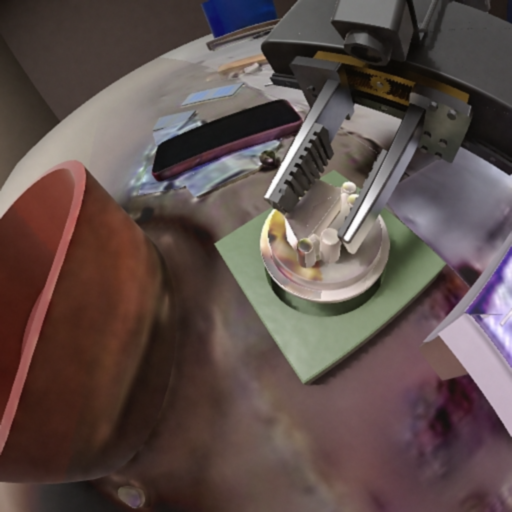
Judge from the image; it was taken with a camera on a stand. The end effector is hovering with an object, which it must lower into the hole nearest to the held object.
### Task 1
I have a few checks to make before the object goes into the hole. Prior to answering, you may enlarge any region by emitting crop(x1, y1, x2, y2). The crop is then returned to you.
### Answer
crop(200, 160, 400, 360)
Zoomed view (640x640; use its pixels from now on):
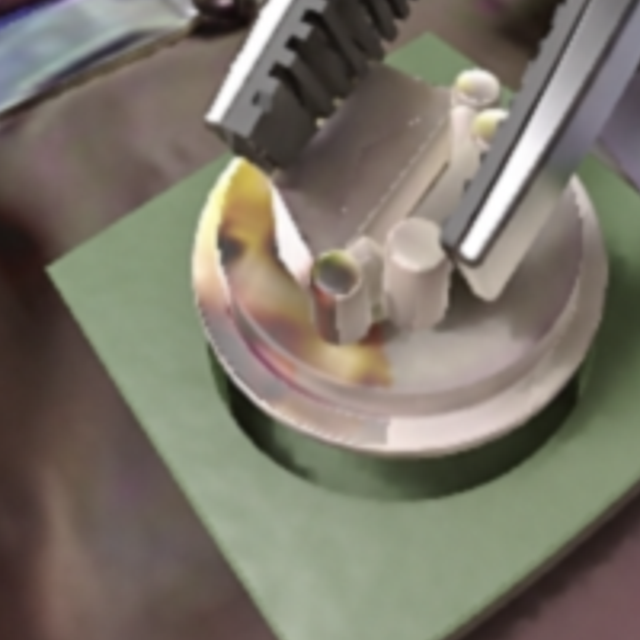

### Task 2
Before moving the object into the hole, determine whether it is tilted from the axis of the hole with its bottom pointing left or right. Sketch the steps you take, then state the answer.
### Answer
Bottom at [400, 259]
20 mm back along its center line: [401, 188]
If it were straight, that would be at [394, 180]
The difference has a component of 6.3 px right
At about 6.93 px/mm, that's 6.3 / 6.93 = 0.9 mm
Its upper end leans asin(0.9 / 20) = 3° that way, so its bottom points left
Answer: Left

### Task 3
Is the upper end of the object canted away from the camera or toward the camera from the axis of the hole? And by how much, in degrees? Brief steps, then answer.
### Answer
If it were straight, the object would be seen about 35° from end-on
It's seen about 30° from end-on
Its upper end leans 35 - 30 = 5° toward the camera, so its bottom points away from the camera
Answer: Toward, 5°

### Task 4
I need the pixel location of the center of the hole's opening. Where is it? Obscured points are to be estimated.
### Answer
[400, 310]

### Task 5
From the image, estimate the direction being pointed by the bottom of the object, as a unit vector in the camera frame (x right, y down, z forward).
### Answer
[0.22, 0.45, 0.86]

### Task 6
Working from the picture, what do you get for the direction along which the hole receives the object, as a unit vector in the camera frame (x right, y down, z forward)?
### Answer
[0.26, 0.52, 0.82]

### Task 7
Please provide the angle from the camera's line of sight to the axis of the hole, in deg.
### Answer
31°

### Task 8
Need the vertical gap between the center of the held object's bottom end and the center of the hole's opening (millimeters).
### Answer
14.5 mm

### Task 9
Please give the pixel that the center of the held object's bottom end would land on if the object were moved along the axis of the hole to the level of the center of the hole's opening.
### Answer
[403, 305]
